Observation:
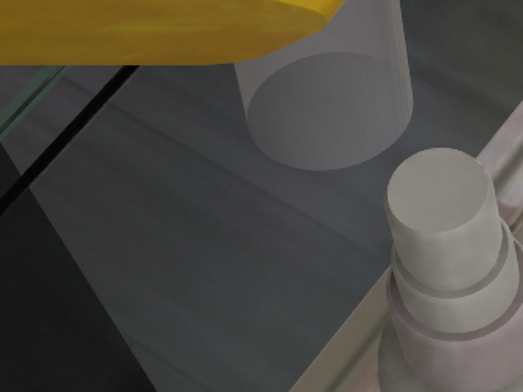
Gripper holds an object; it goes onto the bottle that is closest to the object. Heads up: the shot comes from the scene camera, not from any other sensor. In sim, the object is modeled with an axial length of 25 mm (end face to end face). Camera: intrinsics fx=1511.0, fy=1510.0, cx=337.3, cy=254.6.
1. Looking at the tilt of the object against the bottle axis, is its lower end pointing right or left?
left

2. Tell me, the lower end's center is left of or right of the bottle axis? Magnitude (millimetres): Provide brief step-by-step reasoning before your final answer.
Lower end at (329, 109), bottle at (437, 188)
Gap along the axis ≈ 25.9 mm
Pushed straight on, it lands at (370, 245)
Its miss has a component of 79.0 px left
Scale that way ≈ 8.87 px/mm
Offset = 79.0 / 8.87 = 8.9 mm
Final answer: 8.9 mm left

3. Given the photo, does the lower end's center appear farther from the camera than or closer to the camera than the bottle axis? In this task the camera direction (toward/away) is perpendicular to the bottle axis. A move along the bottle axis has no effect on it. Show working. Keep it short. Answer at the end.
Lower end at (329, 109), bottle at (437, 188)
Gap along the axis ≈ 25.9 mm
Pushed straight on, it lands at (370, 245)
Its miss has a component of 38.4 px closer to the camera
Scale that way ≈ 7.41 px/mm
Offset = 38.4 / 7.41 = 5.2 mm
Final answer: closer

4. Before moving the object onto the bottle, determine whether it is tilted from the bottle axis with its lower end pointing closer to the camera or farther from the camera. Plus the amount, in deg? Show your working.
Lower end at (329, 109)
10 mm back along its center line: (315, 32)
If it were straight, that would be at (310, 44)
The difference has a component of 12.0 px farther from the camera
At about 8.31 px/mm, that's 12.0 / 8.31 = 1.4 mm
Its top leans asin(1.4 / 10) = 8° that way, so its lower end points closer to the camera
Final answer: 8° closer

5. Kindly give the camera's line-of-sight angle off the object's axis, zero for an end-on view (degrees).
46

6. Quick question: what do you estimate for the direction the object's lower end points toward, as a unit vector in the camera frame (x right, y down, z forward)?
[0.12, 0.64, 0.76]

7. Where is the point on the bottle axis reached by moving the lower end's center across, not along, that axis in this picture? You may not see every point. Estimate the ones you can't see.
(407, 46)

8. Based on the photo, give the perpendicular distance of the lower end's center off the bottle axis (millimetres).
10.3

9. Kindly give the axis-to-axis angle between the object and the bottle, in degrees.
9
